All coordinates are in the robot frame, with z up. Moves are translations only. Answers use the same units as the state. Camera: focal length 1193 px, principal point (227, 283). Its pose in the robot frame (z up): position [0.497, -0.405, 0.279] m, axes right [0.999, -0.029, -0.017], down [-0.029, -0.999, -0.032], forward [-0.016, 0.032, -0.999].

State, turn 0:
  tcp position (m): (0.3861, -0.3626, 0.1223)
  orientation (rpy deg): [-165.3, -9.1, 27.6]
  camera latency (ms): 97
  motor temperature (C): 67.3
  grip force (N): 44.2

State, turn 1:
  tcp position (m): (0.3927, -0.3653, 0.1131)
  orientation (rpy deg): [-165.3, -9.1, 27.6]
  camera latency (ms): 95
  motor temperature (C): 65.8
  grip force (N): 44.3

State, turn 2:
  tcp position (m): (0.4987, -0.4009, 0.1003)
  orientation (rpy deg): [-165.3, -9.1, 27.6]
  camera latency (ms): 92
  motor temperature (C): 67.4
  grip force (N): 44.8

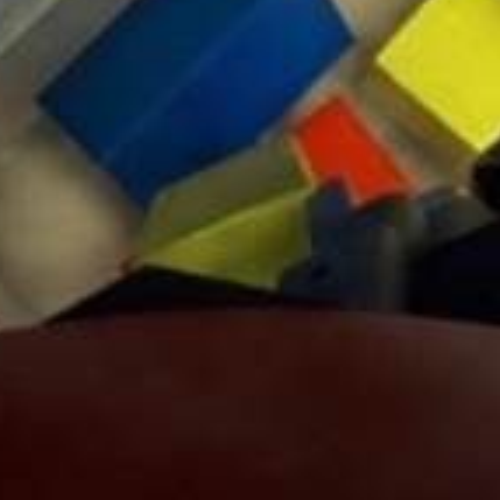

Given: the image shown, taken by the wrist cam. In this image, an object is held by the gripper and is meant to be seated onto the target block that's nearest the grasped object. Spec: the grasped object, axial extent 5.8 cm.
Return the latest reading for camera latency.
92 ms
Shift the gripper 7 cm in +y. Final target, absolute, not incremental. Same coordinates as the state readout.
(0.4987, -0.3309, 0.1003)
